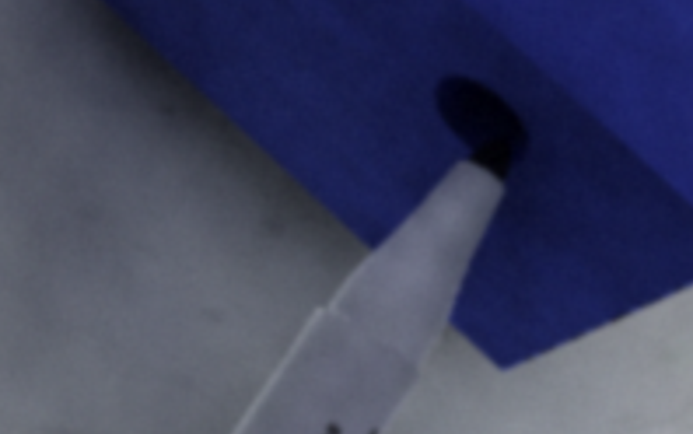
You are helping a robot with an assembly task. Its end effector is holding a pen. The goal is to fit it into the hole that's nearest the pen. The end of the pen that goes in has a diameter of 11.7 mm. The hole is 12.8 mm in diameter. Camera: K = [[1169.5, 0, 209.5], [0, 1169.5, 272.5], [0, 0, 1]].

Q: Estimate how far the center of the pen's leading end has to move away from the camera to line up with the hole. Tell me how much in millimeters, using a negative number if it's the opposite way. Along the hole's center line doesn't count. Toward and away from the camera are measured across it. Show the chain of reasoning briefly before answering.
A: Leading end at [506, 138], hole at [480, 120]
Gap along the axis ≈ 0.0 mm
Pushed straight in, it lands at [506, 138]
Its miss has a component of 4.1 px toward the camera
Scale that way ≈ 4.62 px/mm
Offset = 4.1 / 4.62 = 0.9 mm
Answer: 0.9
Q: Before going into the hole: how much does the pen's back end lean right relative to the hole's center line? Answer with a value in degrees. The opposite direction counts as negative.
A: 9
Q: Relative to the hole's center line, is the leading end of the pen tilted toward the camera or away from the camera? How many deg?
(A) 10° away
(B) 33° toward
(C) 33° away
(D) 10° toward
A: D
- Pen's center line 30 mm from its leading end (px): [355, 364]
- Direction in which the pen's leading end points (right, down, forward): [0.57, -0.82, 0.10]
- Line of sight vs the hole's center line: 61°
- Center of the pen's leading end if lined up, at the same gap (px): [480, 121]
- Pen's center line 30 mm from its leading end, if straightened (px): [328, 329]
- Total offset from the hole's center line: 3.5 mm
